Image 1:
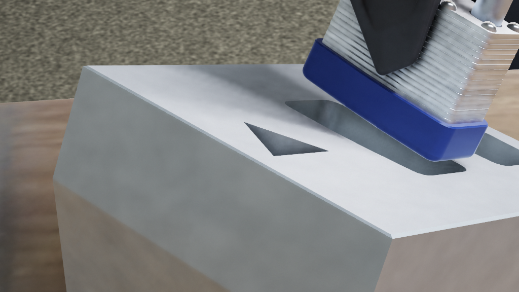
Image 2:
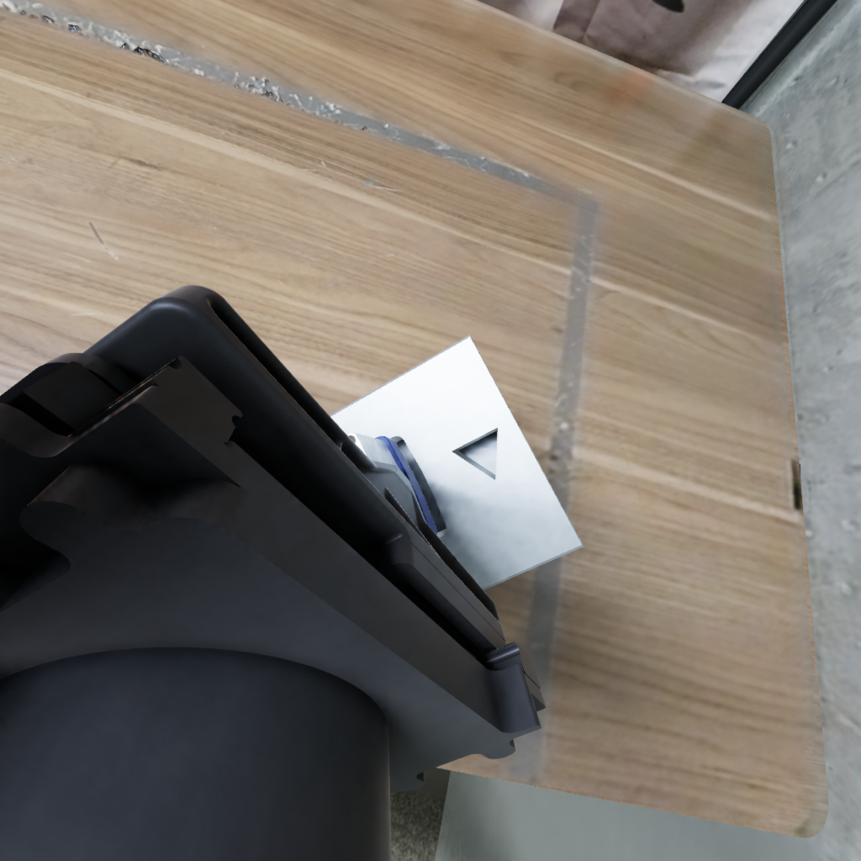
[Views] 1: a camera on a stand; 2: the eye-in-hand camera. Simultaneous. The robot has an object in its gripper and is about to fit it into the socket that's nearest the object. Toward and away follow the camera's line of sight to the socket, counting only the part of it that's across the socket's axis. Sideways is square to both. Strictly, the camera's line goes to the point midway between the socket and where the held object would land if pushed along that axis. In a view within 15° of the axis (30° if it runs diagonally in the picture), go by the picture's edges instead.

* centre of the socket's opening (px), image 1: (374, 135)
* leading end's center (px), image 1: (384, 116)
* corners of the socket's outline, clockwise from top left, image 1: (276, 101), (333, 99), (474, 170), (421, 176)
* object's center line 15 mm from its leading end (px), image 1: (406, 70)
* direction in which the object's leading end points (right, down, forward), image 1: [-0.38, 0.86, 0.34]
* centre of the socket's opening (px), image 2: (401, 493)
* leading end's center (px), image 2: (394, 496)
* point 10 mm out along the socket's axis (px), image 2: (395, 496)
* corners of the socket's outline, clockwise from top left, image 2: (354, 457), (402, 431), (451, 531), (400, 556)
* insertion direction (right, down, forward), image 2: [0.22, 0.03, 0.97]
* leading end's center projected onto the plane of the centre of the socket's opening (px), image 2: (398, 494)
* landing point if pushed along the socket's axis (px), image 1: (378, 135)

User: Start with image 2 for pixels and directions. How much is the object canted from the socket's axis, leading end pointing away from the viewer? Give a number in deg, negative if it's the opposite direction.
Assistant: -1

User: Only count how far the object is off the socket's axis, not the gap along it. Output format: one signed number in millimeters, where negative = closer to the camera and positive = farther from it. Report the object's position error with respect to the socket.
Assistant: 2

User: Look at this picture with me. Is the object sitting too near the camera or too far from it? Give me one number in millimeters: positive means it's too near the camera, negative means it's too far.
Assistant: -2 mm

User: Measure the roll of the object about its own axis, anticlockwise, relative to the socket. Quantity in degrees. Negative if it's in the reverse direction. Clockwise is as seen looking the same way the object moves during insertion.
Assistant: 1
